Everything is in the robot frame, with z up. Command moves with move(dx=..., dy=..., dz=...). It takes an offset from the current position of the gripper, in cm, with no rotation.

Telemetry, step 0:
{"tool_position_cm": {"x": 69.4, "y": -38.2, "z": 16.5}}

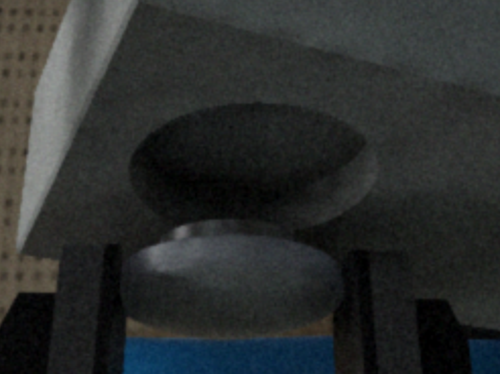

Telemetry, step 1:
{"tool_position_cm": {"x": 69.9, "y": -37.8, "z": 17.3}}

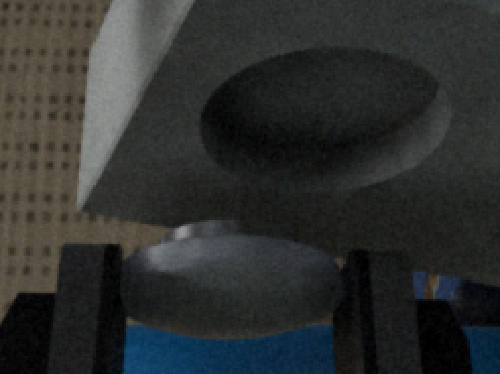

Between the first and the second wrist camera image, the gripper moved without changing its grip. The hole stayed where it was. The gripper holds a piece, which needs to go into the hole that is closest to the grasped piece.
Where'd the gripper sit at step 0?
{"x": 69.4, "y": -38.2, "z": 16.5}
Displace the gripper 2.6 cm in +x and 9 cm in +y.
move(dx=2.6, dy=9.0, dz=0.0)
